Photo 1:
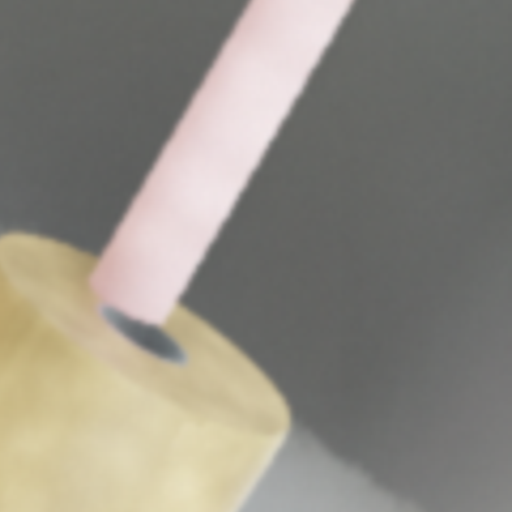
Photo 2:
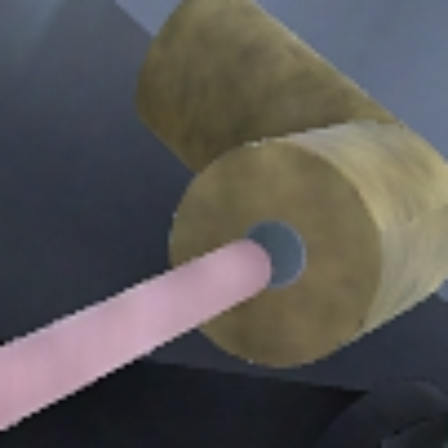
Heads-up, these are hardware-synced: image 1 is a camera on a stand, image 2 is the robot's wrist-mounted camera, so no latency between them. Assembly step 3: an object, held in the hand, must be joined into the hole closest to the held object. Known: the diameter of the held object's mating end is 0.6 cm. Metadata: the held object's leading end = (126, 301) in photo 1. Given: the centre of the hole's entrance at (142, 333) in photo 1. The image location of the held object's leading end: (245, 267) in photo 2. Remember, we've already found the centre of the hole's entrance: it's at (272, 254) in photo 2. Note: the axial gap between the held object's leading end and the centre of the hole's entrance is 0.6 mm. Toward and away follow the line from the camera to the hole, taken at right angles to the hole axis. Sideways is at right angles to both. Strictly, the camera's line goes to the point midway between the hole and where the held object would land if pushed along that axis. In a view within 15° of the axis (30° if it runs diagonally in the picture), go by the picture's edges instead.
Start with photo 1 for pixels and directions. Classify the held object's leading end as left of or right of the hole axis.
left
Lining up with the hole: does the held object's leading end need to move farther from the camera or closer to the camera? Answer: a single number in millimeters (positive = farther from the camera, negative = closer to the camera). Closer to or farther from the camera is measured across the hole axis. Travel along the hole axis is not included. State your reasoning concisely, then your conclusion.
Photo 1: leading end at (126, 301), hole at (142, 333)
Photo 2: leading end at (245, 267), hole at (272, 254)
Let g be the gap along the axis, d the offset away from photo 1's camera, and s the offset to the right in photo 1
s ≈ -2.2 mm
In photo 1 it looks 1.3 mm out along the axis: 0.96 g + 0.26 d = 1.3
In photo 2 it looks 3.3 mm out along the axis: 0.33 g + 0.76 d - 0.56 s = 3.3
Solving: g = 0.7 mm, d = 2.4 mm
Final answer: -2.4
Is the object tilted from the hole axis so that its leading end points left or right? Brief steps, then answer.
Leading end at (126, 301)
20 mm back along its center line: (268, 57)
If it were straight, that would be at (278, 63)
The difference has a component of 11.4 px left
At about 14.64 px/mm, that's 11.4 / 14.64 = 0.8 mm
Its tail end leans asin(0.8 / 20) = 2° that way, so its leading end points right
Final answer: right
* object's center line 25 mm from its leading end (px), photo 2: (158, 310)
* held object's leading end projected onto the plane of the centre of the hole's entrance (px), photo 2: (247, 267)
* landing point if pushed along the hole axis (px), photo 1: (121, 308)
